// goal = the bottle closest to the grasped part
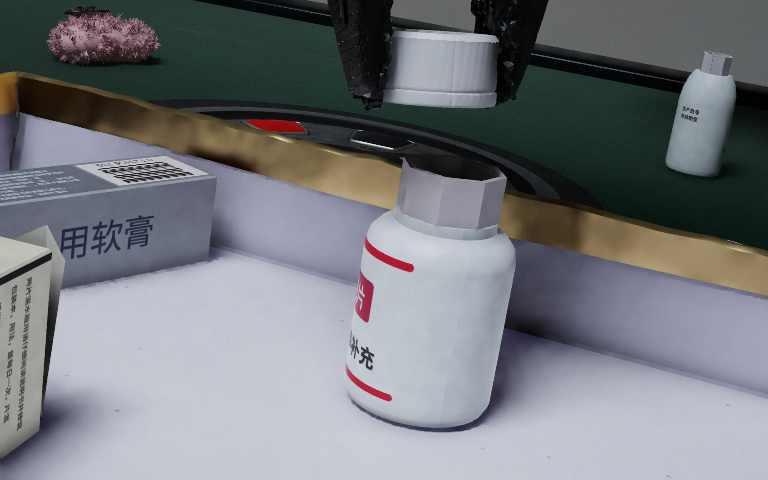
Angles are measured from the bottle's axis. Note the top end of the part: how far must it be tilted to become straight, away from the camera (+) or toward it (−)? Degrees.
-6°
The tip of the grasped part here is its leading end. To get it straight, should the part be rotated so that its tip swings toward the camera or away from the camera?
Away from the camera
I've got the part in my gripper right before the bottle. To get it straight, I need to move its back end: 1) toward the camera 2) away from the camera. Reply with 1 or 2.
1
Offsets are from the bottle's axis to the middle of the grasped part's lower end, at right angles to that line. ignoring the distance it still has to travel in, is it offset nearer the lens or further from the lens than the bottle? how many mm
nearer the lens, 4.5 mm
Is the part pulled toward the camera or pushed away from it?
pulled
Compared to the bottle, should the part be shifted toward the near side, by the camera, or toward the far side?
Toward the far side, 4.5 mm.
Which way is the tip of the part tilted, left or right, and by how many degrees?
Right, 5 degrees
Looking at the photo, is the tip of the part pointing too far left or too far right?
It's pointing too far right.
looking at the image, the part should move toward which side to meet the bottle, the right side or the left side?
the right side
